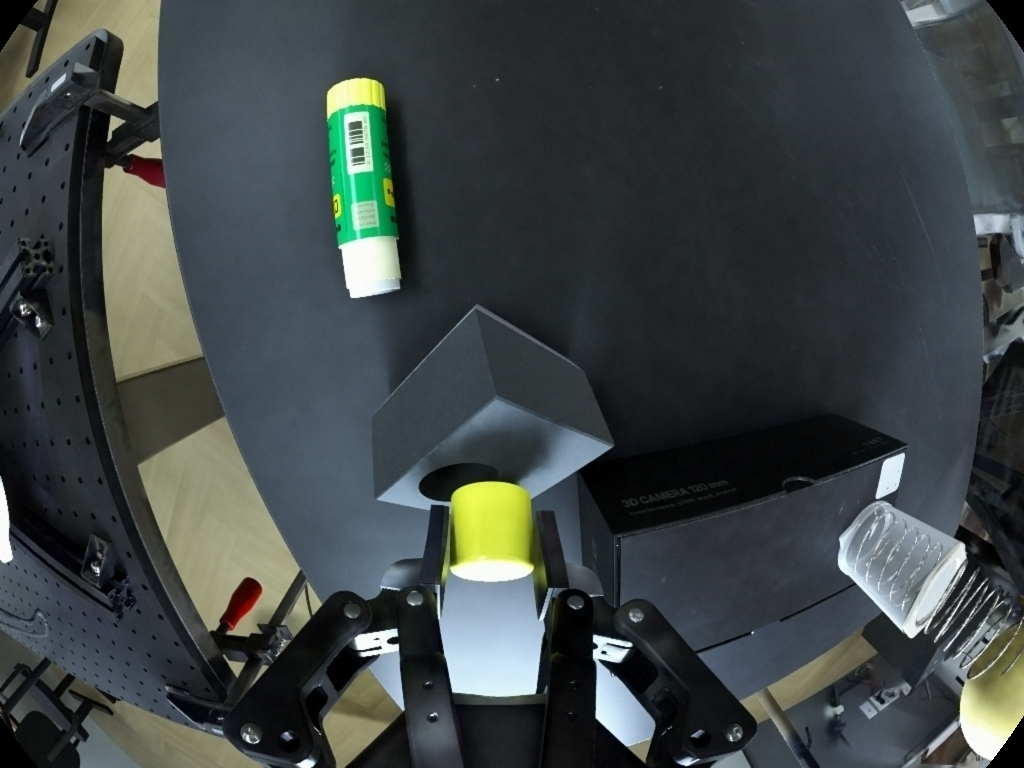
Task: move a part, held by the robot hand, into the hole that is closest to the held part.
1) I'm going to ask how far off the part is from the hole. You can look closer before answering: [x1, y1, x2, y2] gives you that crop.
[370, 390, 630, 650]
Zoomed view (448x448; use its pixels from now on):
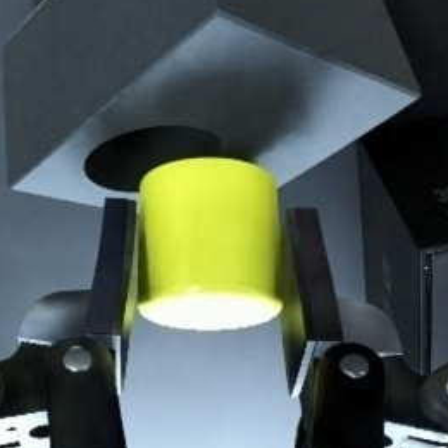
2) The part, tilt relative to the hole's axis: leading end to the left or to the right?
right
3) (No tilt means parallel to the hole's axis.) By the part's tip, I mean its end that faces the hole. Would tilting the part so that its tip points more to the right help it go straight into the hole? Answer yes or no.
no
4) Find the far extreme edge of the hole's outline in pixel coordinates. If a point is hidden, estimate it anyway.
(162, 190)
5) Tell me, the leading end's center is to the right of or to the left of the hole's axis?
right
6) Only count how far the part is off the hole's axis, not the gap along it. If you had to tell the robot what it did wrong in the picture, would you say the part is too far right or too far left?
I'd say it's too far right.
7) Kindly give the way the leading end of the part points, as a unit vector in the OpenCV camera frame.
[-0.03, -0.76, 0.65]
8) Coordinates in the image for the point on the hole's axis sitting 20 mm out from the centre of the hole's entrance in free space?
(169, 243)
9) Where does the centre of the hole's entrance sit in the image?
(154, 161)
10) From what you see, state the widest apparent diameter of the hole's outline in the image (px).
142 px
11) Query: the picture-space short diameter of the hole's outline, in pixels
64 px
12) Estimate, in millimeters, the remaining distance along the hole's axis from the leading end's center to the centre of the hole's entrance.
7 mm
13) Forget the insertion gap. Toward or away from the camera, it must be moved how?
Toward the camera
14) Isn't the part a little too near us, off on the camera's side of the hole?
No
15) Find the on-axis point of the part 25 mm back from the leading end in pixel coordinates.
(209, 293)
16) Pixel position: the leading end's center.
(208, 188)
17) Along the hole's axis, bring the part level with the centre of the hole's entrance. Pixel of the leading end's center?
(202, 161)
